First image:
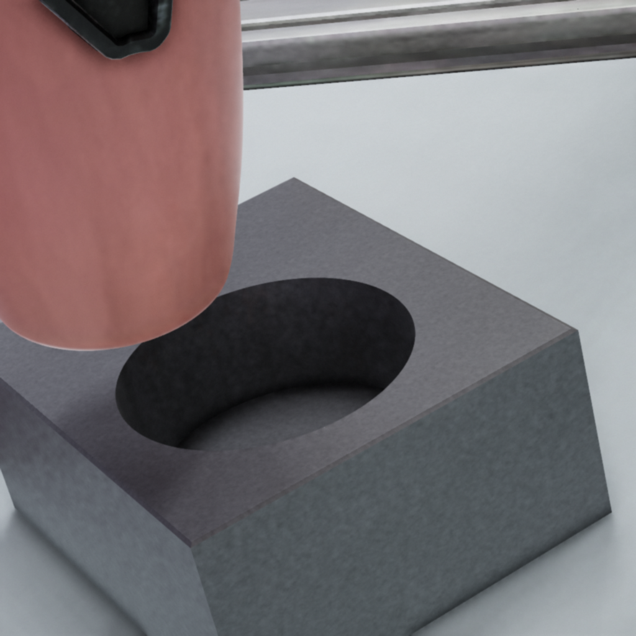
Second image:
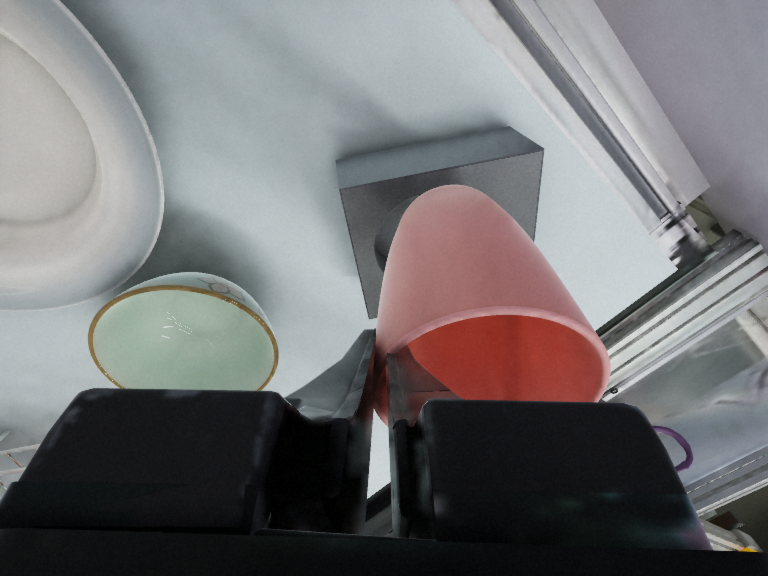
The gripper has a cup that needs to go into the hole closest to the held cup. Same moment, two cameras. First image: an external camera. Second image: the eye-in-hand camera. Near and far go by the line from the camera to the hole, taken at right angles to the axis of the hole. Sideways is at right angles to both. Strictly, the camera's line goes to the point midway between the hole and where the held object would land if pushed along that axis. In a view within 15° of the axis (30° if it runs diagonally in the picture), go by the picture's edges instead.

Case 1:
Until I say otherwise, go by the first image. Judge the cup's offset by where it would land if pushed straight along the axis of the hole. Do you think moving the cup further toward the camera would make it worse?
Yes
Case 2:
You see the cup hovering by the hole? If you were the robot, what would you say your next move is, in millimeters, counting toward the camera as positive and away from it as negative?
-5 mm
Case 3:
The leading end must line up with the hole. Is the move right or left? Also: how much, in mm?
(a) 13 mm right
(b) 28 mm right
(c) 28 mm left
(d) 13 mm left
b
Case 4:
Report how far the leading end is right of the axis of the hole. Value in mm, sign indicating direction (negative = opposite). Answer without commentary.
-28
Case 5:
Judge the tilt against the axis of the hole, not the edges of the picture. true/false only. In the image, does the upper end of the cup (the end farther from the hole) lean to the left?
false
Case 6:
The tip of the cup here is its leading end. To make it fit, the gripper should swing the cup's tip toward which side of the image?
Right
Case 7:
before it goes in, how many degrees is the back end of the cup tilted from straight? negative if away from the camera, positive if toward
+8°
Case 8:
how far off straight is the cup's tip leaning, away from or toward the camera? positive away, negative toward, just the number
+8°
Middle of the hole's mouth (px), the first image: [264, 359]
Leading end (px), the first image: [111, 279]
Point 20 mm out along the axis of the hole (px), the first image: [244, 286]
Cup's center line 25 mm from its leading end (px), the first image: [92, 187]
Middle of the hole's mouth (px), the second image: [428, 244]
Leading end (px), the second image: [448, 229]
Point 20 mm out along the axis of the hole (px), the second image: [435, 260]
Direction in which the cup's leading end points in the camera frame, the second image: [0.01, -0.64, 0.77]
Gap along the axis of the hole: 34 mm
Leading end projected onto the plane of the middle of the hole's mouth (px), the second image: [433, 203]
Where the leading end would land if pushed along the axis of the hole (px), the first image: [150, 404]
